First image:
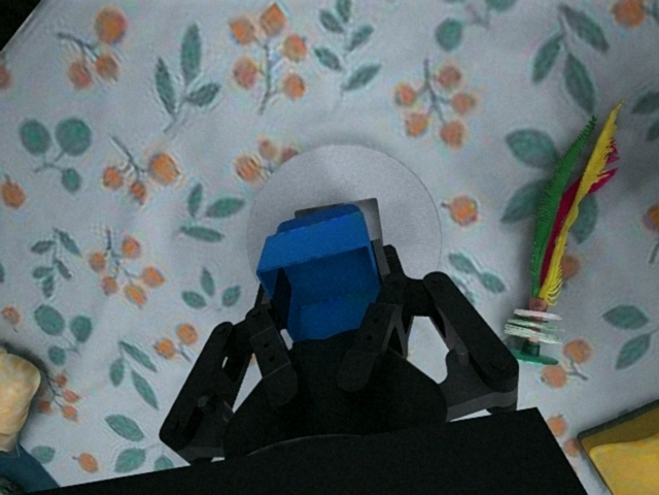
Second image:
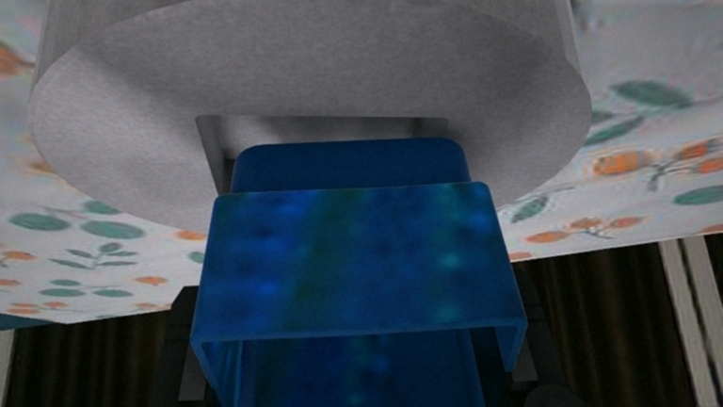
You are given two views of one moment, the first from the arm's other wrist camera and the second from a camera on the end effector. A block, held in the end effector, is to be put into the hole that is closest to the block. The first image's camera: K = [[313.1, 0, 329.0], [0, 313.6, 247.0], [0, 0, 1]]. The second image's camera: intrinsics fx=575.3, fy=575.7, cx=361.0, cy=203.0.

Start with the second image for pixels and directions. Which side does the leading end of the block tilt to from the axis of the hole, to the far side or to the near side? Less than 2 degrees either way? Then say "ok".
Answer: Far side

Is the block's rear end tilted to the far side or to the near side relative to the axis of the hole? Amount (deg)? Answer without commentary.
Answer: Near side, 23 degrees

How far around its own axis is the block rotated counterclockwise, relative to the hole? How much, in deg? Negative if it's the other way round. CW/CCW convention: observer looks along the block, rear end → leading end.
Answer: +6

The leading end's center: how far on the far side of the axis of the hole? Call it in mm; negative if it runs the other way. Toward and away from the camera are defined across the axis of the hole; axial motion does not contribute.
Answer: +2.3

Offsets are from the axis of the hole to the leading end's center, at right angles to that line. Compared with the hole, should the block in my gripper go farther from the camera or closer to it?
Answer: It should go closer to the camera.

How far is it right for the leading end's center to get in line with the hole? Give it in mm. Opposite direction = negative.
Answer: -8.4

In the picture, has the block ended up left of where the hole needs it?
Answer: No

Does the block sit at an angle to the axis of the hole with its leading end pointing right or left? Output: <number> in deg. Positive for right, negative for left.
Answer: 0

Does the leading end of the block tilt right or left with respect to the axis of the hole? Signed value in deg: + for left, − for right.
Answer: 0
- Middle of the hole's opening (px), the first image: (341, 245)
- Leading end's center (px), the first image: (327, 248)
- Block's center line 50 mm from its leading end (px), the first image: (328, 296)
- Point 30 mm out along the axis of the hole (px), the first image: (338, 253)
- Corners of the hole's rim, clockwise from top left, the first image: (293, 210), (376, 196), (388, 279), (308, 290)
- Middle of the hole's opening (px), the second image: (320, 169)
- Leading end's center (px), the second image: (352, 219)
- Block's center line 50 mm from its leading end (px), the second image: (361, 389)
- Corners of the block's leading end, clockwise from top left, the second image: (228, 144), (469, 134), (446, 276), (262, 285)
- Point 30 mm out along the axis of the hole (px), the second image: (323, 272)
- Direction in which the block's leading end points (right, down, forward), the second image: [-0.05, -0.73, 0.68]
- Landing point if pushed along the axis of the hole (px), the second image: (350, 171)
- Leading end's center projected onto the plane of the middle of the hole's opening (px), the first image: (329, 245)

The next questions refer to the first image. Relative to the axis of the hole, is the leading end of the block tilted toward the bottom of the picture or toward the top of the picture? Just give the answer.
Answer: Up

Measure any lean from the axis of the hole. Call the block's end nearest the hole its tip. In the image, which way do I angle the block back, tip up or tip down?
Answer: Tip down
